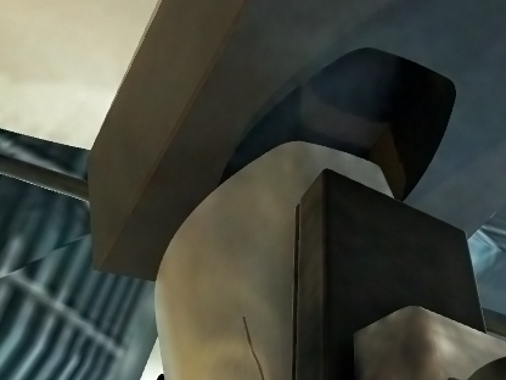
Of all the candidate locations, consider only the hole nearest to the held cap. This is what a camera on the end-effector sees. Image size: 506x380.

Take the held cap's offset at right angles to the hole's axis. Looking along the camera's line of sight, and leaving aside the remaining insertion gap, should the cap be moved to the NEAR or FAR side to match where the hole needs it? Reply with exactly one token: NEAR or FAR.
NEAR

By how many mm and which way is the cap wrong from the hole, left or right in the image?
12.9 mm left
